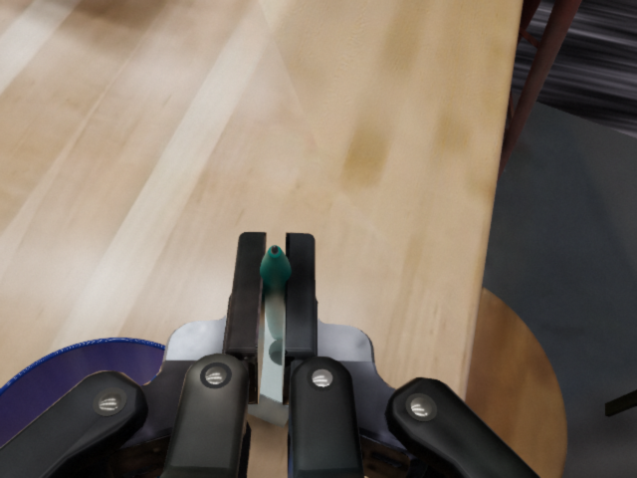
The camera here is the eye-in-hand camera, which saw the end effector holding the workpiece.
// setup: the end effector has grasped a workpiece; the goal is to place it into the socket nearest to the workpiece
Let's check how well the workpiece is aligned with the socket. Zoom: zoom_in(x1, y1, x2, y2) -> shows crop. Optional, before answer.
zoom_in(230, 280, 340, 390)
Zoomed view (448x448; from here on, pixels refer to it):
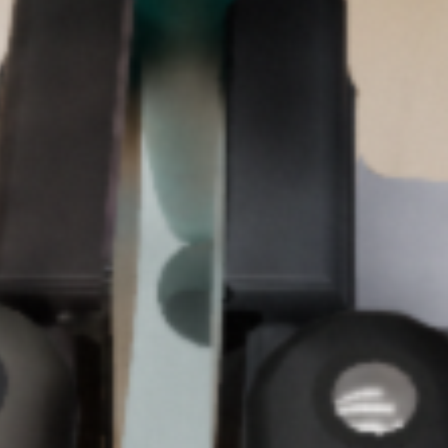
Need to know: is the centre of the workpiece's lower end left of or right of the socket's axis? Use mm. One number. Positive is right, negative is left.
-4.5
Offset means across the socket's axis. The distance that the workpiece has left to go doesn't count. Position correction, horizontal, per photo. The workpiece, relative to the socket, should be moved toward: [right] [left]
Right
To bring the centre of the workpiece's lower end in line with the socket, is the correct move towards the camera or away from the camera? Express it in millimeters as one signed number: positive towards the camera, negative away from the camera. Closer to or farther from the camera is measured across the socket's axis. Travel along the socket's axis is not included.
4.1
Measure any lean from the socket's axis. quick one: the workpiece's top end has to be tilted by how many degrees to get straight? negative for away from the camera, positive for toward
-16°
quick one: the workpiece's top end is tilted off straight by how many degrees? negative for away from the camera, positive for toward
+16°
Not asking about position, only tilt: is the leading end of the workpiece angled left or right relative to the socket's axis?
right
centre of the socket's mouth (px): (213, 292)
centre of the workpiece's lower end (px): (194, 217)
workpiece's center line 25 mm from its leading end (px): (193, 187)
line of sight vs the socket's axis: 21°
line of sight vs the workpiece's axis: 7°
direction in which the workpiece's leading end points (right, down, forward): [-0.06, 0.28, 0.96]
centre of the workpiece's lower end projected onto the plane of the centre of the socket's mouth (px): (185, 246)
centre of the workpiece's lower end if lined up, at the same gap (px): (223, 264)
